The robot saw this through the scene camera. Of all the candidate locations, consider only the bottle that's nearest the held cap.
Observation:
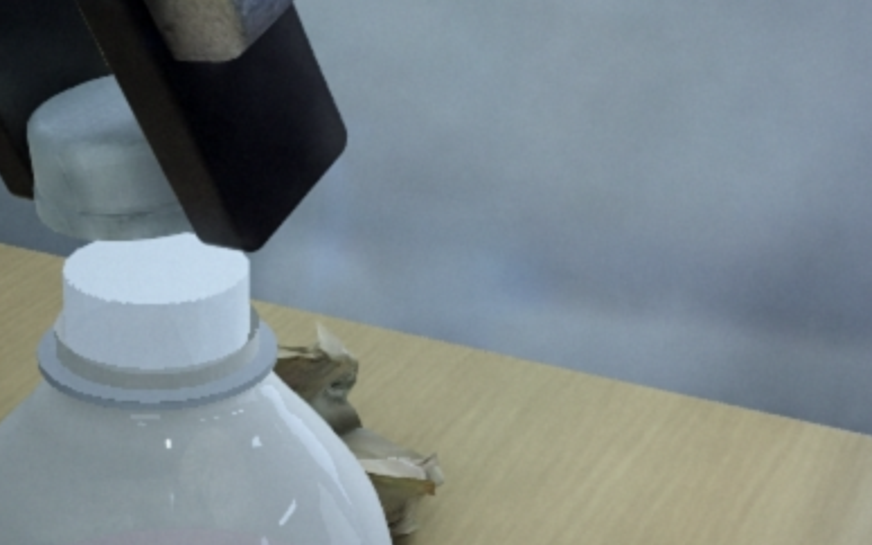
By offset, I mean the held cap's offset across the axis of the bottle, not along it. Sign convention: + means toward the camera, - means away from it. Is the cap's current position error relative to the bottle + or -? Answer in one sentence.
The error is -.
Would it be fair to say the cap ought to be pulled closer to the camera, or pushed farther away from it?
pulled
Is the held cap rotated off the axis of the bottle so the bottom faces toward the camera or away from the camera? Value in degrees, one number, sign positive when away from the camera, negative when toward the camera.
0.3
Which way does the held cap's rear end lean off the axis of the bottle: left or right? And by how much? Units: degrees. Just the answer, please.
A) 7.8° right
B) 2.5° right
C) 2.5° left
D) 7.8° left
D
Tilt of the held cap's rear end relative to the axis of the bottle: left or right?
left
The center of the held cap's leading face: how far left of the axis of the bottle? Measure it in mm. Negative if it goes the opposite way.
-0.1
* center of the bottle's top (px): (157, 265)
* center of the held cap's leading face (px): (156, 192)
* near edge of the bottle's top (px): (157, 304)
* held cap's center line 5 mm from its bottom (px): (149, 153)
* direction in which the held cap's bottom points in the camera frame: [0.09, 0.91, 0.41]
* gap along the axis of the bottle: 8.7 mm
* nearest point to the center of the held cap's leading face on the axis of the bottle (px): (155, 198)
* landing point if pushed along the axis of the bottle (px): (157, 259)
